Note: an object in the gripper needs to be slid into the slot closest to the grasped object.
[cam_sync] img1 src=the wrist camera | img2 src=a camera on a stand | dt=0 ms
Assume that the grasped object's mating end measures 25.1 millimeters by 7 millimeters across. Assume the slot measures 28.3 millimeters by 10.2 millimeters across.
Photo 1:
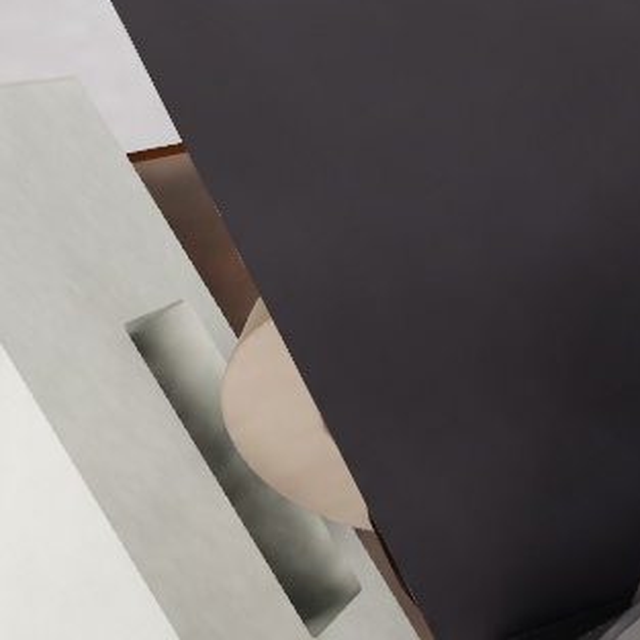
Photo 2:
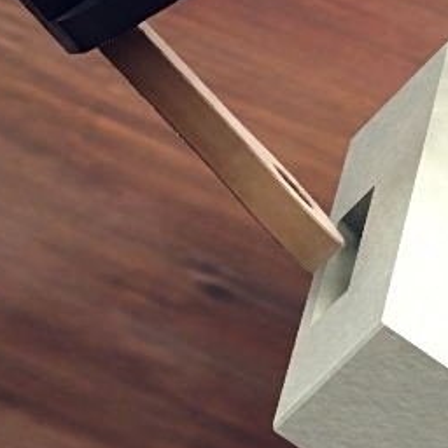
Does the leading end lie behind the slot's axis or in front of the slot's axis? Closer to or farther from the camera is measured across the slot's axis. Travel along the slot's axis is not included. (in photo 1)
Behind

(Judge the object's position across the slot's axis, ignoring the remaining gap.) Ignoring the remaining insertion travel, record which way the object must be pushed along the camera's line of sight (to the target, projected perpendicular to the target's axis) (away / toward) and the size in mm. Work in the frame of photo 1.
Toward, 1.7 mm
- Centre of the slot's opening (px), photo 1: [247, 461]
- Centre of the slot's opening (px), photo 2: [343, 254]

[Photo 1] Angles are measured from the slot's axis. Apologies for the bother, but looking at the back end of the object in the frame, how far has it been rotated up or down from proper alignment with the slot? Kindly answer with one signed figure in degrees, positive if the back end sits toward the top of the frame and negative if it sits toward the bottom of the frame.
-7°

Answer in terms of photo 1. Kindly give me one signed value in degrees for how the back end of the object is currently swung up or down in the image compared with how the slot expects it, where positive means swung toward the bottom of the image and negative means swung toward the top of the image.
+7°
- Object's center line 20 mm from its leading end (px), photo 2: [245, 166]
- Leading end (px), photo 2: [329, 256]
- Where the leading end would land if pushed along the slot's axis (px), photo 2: [336, 261]
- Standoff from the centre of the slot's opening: 1.4 mm
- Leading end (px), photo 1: [269, 444]
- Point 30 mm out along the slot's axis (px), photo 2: [190, 148]

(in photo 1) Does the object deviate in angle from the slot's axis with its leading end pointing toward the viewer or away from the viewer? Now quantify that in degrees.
9 deg away

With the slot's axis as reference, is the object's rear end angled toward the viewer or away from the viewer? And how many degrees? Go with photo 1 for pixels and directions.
9 deg toward

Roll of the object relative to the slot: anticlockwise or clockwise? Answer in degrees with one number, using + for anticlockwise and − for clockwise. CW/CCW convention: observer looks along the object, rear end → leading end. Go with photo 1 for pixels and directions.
+27
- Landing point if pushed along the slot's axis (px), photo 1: [255, 453]

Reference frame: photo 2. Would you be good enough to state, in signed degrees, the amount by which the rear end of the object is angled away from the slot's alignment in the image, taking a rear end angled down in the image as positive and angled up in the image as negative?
-12°

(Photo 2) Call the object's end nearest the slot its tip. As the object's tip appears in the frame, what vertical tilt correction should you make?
Tip tilted up
